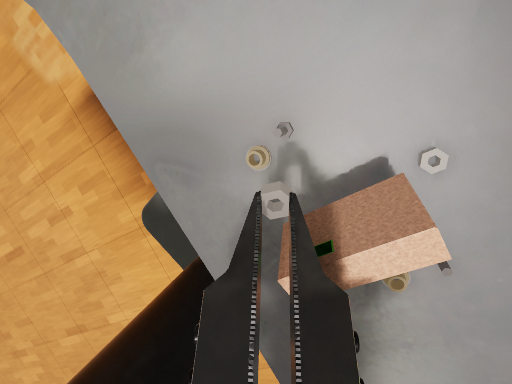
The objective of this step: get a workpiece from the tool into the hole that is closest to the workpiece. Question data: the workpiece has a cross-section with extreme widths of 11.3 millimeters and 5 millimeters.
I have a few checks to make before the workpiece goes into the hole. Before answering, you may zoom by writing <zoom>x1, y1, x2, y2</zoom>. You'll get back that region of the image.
<zoom>210, 150, 380, 320</zoom>
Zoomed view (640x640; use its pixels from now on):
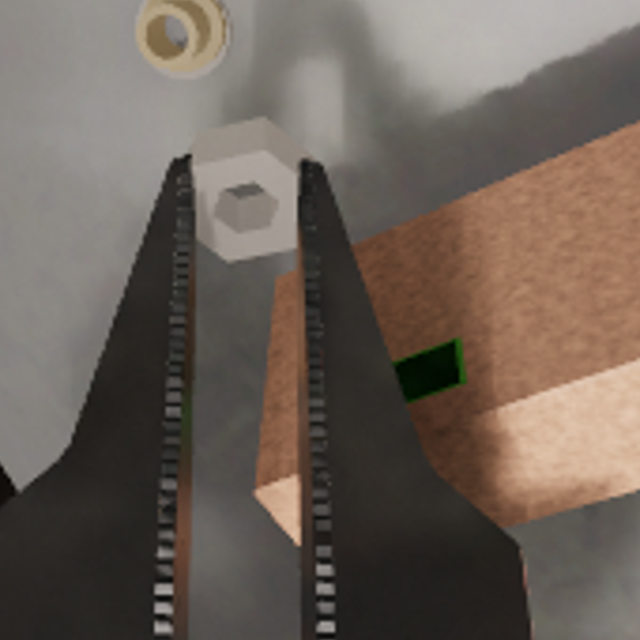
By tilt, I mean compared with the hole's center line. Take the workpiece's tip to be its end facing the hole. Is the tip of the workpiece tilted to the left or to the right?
The tip is tilted to the right.
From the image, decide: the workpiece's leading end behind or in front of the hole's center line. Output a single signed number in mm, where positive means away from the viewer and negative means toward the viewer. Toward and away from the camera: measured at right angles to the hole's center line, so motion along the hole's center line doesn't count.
-3.2
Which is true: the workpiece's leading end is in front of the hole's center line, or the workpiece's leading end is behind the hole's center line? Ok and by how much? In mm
in front, 3.2 mm
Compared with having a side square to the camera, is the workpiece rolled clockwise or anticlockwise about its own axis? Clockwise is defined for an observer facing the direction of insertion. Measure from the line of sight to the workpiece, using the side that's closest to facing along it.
clockwise
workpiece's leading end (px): (296, 230)
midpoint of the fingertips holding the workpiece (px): (246, 149)
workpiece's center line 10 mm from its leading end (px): (217, 168)
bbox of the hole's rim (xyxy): [349, 340, 460, 422]
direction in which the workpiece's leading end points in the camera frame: [0.74, 0.57, 0.36]
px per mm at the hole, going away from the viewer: 6.4
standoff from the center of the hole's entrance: 23.3 mm
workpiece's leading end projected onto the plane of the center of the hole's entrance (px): (417, 396)
